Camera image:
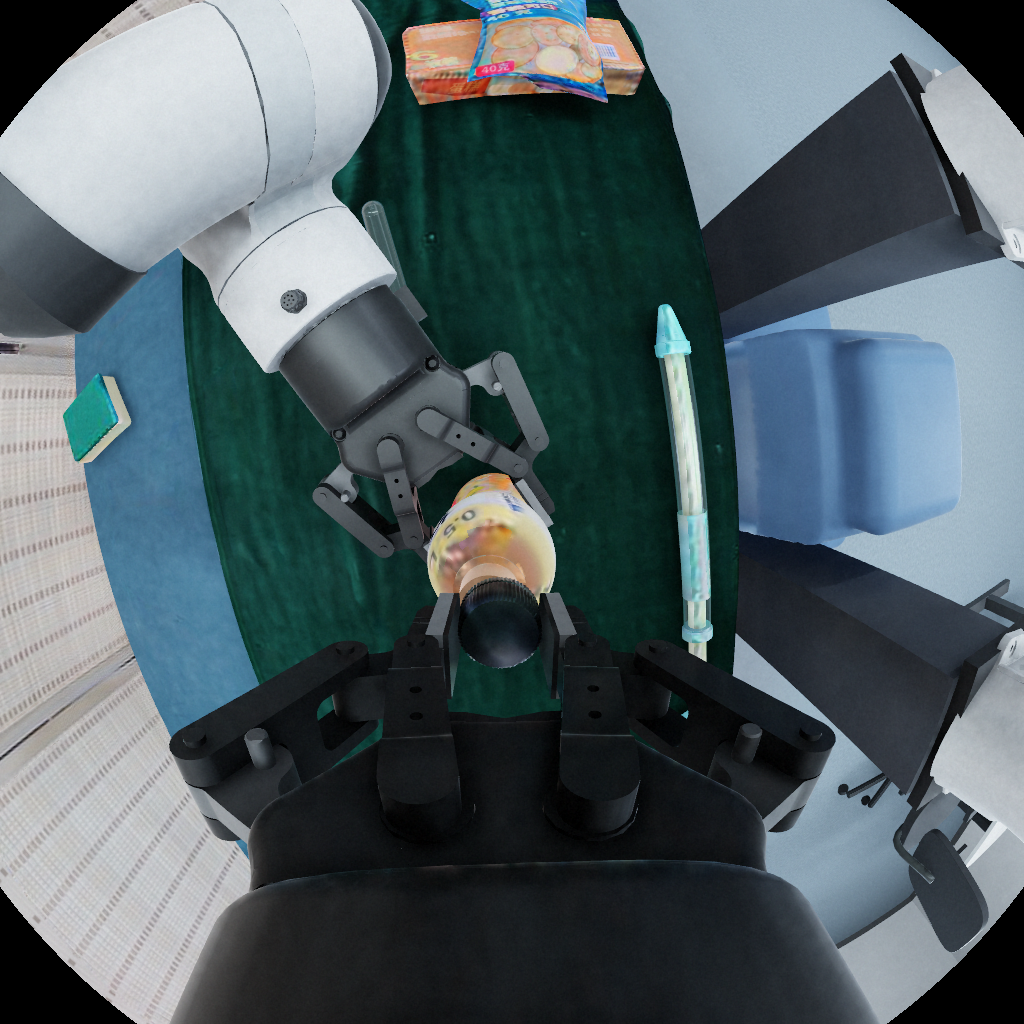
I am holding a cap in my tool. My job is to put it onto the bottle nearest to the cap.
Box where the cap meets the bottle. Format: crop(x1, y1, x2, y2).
crop(430, 530, 600, 700)
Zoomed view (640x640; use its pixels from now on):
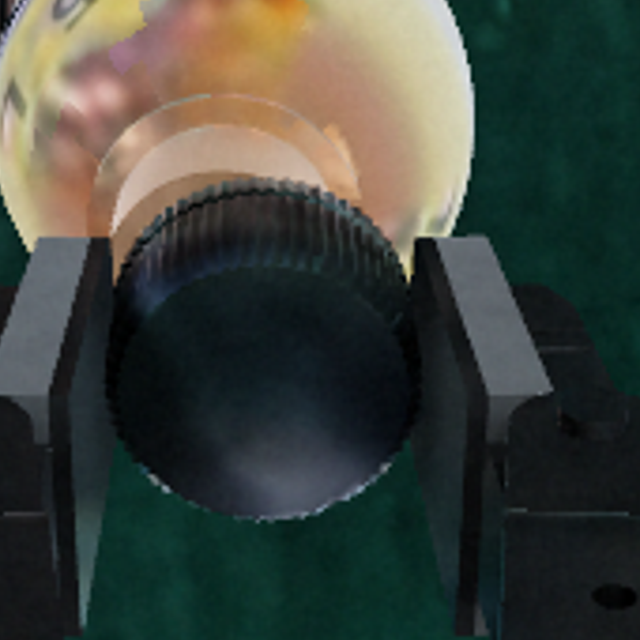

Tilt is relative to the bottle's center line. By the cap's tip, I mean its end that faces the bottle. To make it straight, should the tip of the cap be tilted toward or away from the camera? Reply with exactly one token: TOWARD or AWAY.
AWAY

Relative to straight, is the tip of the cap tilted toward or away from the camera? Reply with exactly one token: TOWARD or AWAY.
TOWARD

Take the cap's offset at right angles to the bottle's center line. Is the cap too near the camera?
No

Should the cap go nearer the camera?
Yes

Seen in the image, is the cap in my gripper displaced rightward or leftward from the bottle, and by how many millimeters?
Rightward, 3.8 mm

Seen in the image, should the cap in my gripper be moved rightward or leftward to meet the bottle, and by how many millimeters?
Leftward, 3.8 mm
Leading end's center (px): [262, 315]
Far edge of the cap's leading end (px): [260, 443]
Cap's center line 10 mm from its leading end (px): [263, 361]
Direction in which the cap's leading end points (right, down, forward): [-0.04, -0.22, 0.97]
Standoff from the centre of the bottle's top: 3.6 mm
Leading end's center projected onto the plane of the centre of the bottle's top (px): [261, 301]
